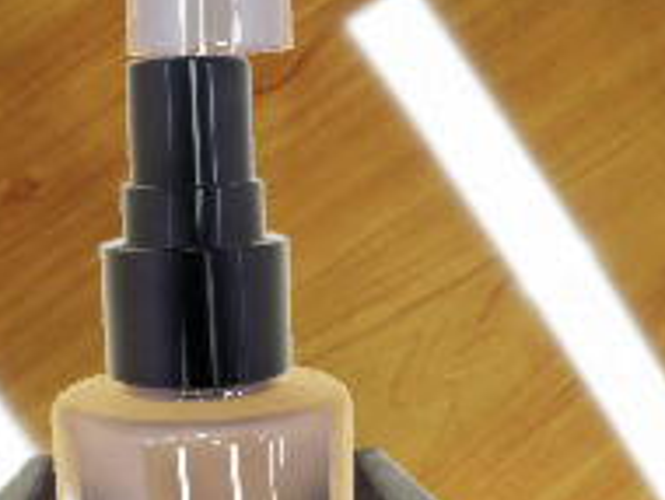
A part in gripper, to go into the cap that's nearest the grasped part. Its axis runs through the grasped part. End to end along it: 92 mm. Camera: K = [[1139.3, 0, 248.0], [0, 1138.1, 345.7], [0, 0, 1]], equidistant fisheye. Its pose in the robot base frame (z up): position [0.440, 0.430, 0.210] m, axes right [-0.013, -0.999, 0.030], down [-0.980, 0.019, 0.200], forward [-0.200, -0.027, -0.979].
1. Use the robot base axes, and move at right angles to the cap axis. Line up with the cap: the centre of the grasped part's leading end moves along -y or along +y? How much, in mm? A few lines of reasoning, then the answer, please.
Move right ≈ 2.7 mm, along [0.02, -1.00, -0.01]
Move to the far side ≈ -0.3 mm, along [0.00, 0.01, -1.00]
y: 2.7 × -1.0 + -0.3 × 0.01 = -2.7 mm
Answer: 2.7 mm -y

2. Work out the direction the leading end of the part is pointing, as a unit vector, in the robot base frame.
[1.00, 0.02, -0.02]

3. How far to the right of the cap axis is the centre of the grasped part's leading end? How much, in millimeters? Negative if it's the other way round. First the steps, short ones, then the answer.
Leading end at (187, 59), cap at (210, 50)
Gap along the axis ≈ 0.9 mm
Pushed straight in, it lands at (187, 51)
Its miss has a component of 23.1 px left
Scale that way ≈ 8.46 px/mm
Offset = 23.1 / 8.46 = 2.7 mm
Answer: -2.7

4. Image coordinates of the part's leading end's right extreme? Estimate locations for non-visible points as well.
(249, 57)

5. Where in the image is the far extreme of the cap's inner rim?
(209, 54)

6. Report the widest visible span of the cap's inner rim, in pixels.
149

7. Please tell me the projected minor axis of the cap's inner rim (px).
9

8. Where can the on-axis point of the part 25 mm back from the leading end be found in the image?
(195, 267)

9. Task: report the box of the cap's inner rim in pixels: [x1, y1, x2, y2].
[136, 45, 285, 55]

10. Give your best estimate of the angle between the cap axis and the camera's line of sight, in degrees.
87

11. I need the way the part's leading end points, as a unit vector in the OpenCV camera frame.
[-0.03, -0.98, -0.18]
